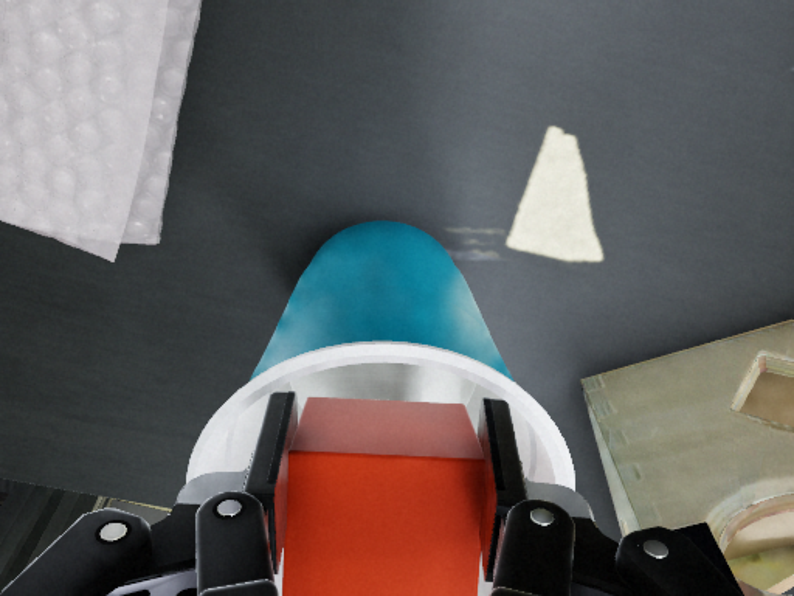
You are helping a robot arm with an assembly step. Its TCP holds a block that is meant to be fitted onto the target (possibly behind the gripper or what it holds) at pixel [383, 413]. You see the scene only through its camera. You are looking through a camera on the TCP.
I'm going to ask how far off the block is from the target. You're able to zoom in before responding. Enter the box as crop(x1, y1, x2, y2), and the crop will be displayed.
crop(230, 296, 530, 596)
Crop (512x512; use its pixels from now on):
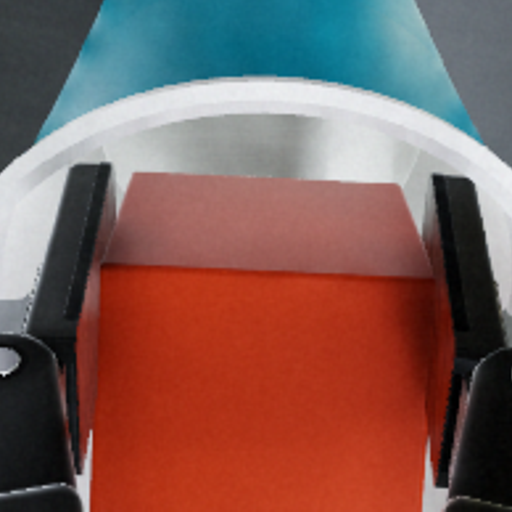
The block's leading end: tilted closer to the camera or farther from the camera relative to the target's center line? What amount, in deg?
farther, 20°
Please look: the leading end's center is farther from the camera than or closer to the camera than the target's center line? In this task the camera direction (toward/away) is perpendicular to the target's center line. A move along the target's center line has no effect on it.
farther
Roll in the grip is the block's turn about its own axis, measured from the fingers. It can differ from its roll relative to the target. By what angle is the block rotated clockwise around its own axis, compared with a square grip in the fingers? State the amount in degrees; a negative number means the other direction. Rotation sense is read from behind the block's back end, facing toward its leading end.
0
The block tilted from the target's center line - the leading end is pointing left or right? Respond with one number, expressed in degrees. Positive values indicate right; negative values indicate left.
0
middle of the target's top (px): (261, 199)
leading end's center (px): (260, 305)
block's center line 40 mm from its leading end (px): (260, 421)
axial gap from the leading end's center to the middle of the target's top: 26.2 mm
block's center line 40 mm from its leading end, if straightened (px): (259, 508)
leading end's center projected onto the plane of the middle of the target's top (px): (260, 206)
